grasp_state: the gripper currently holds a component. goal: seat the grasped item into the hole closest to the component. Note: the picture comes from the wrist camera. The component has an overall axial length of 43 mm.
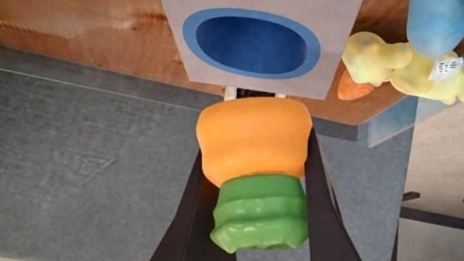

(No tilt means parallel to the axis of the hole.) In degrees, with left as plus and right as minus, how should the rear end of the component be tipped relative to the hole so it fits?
+12°

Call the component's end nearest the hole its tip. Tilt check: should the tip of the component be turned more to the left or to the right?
right

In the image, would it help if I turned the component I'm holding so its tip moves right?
Yes

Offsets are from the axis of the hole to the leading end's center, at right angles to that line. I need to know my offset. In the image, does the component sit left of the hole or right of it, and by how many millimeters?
Right of it, 4.6 mm

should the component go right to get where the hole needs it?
no

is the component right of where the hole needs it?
yes
